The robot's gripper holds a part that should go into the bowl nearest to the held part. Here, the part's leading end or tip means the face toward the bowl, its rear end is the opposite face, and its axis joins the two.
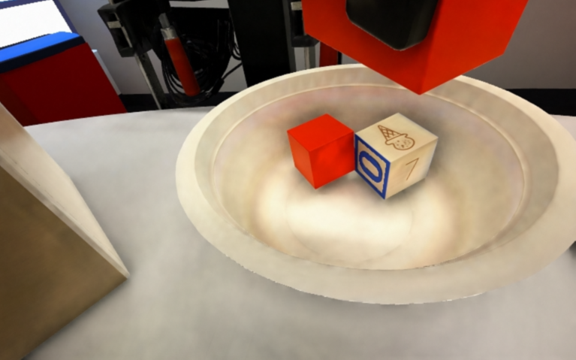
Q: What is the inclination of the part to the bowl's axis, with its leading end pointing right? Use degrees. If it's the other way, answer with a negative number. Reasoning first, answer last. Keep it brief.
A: Leading end at [385, 42]
10 mm back along its center line: [389, 7]
If it were straight, that would be at [389, 6]
The difference has a component of 0.7 px left
At about 3.53 px/mm, that's 0.7 / 3.53 = 0.2 mm
Its rear end leans asin(0.2 / 10) = 1° that way, so its leading end points right
Answer: 1
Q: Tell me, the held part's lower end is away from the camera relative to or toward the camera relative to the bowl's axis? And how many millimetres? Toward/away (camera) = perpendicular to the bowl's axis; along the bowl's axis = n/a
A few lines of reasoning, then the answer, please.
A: Leading end at [385, 42], bowl at [350, 123]
Gap along the axis ≈ 34.2 mm
Pushed straight in, it lands at [373, 131]
Its miss has a component of 7.3 px toward the camera
Scale that way ≈ 1.21 px/mm
Offset = 7.3 / 1.21 = 6.0 mm
Answer: toward, 6.0 mm
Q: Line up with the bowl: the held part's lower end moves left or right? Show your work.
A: Leading end at [385, 42], bowl at [350, 123]
Gap along the axis ≈ 34.2 mm
Pushed straight in, it lands at [373, 131]
Its miss has a component of 24.0 px right
Scale that way ≈ 2.39 px/mm
Offset = 24.0 / 2.39 = 10.0 mm
Answer: left
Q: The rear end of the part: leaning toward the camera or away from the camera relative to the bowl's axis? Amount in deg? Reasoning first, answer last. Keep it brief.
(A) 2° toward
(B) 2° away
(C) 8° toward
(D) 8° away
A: If it were straight, the part would be seen about 75° from end-on
It's seen about 67° from end-on
Its rear end leans 75 - 67 = 8° toward the camera, so its leading end points away from the camera
Answer: C
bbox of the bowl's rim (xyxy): [194, 67, 558, 268]
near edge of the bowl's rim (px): [328, 264]
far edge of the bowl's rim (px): [359, 67]
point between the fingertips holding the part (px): [431, 10]
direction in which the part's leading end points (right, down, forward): [0.17, 0.63, 0.76]
